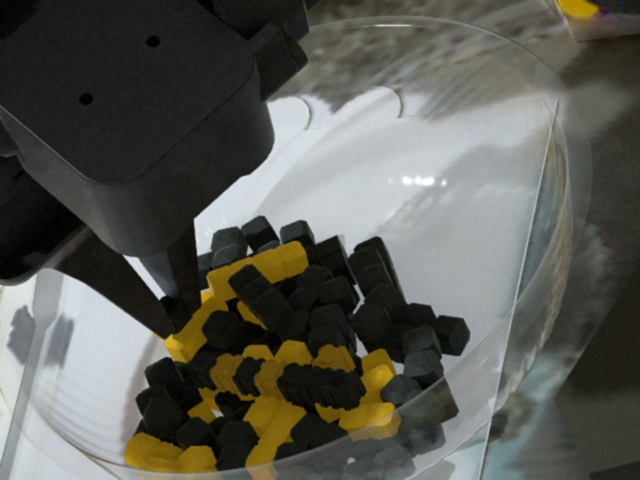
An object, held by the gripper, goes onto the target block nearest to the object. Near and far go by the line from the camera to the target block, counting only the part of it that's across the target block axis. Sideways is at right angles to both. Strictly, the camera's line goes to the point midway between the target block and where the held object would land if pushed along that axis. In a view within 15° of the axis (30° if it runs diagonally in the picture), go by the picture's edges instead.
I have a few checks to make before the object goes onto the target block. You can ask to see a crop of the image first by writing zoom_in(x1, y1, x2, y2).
zoom_in(90, 240, 250, 400)
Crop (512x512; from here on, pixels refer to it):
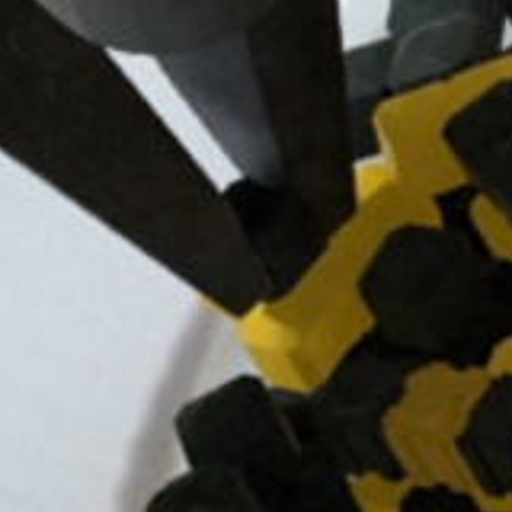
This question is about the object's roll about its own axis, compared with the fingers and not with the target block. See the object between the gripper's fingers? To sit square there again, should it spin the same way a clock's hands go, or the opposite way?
It should spin the same way as a clock's hands, by 12°.
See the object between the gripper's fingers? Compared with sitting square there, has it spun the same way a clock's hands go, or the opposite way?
It has spun the opposite way to a clock's hands, by 12°.
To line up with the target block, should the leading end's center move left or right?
Right
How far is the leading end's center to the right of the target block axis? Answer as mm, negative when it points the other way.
-4.1
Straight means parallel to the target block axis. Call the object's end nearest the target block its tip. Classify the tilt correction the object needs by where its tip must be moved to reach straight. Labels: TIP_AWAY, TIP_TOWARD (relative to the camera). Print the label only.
TIP_AWAY
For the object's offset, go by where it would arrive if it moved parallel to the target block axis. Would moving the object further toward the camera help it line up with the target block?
No
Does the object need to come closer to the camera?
No.
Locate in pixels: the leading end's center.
[277, 264]
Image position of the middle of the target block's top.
[323, 249]
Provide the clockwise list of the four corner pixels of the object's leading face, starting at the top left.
[275, 224], [337, 236], [279, 306], [216, 293]
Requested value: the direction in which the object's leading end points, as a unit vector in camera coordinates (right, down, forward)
[0.45, 0.72, 0.53]
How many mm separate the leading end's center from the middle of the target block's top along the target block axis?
3.3 mm
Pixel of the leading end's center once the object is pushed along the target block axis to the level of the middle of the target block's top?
[292, 289]
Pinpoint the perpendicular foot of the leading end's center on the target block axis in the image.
[307, 224]
